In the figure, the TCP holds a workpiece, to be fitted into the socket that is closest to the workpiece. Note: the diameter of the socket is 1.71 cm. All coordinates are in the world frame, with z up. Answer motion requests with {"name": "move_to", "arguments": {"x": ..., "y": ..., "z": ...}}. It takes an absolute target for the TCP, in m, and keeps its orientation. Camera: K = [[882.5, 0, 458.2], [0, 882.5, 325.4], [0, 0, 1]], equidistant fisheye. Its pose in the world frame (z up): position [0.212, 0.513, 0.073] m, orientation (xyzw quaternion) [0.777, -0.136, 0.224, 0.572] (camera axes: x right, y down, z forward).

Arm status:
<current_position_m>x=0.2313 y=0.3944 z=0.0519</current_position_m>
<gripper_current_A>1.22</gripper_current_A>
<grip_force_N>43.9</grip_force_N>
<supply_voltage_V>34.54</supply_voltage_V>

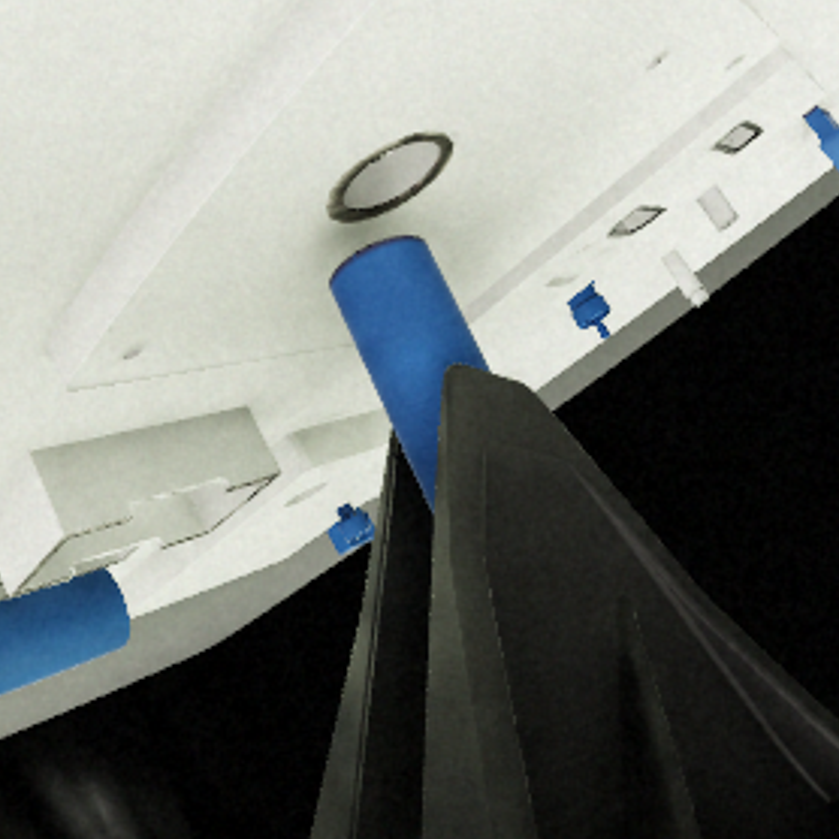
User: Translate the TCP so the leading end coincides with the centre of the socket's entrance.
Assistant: {"name": "move_to", "arguments": {"x": 0.2405, "y": 0.3923, "z": 0.0397}}

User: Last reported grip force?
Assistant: 43.9 N
